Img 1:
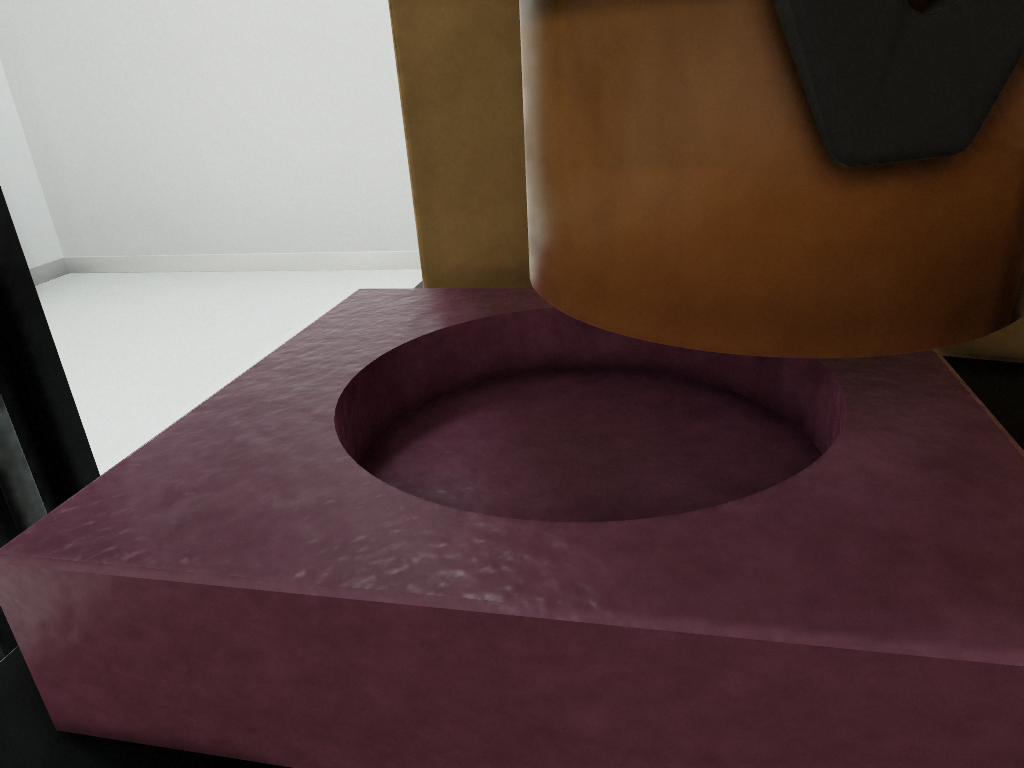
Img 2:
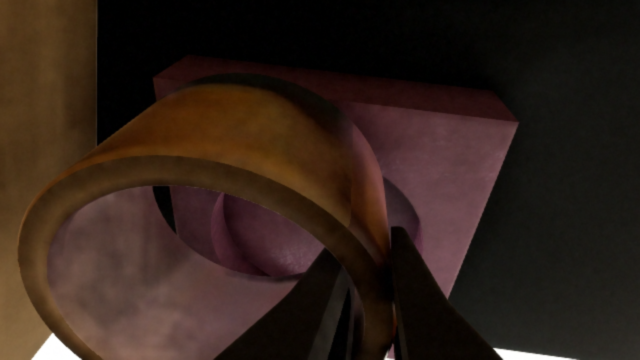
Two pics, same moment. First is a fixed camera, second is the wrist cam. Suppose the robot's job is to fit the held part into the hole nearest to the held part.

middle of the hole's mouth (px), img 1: (580, 380)
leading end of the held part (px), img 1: (757, 270)
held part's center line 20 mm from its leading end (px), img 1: (768, 157)
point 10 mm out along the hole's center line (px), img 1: (579, 326)
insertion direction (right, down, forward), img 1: [0.07, 0.91, 0.40]
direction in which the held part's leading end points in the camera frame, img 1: [0.05, 0.91, 0.42]
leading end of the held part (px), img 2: (256, 199)
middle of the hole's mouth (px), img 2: (314, 247)
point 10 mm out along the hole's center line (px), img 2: (311, 265)
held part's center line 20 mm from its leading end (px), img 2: (239, 238)
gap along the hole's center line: 14 mm
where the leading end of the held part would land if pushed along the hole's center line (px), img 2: (265, 176)
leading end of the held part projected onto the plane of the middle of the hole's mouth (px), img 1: (752, 341)
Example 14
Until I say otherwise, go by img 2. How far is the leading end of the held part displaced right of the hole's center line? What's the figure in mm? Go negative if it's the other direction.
-25
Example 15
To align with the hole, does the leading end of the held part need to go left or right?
right
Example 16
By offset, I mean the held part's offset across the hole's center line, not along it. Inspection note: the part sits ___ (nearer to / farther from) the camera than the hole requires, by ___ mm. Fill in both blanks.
Nearer to, 27 mm
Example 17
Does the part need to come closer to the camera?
No.
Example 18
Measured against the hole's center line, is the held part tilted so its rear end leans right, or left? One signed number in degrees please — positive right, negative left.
+0.6
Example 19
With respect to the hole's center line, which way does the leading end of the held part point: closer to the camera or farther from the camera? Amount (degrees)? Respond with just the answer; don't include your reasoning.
1.3° farther
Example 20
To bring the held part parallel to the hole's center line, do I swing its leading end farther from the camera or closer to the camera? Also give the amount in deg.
1.3° closer
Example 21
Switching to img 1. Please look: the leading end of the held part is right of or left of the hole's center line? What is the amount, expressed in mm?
30 mm right
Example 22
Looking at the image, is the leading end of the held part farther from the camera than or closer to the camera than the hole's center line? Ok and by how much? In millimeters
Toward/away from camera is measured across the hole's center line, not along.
20 mm farther
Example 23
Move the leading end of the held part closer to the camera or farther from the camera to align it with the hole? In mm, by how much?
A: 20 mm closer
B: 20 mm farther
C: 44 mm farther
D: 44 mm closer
A
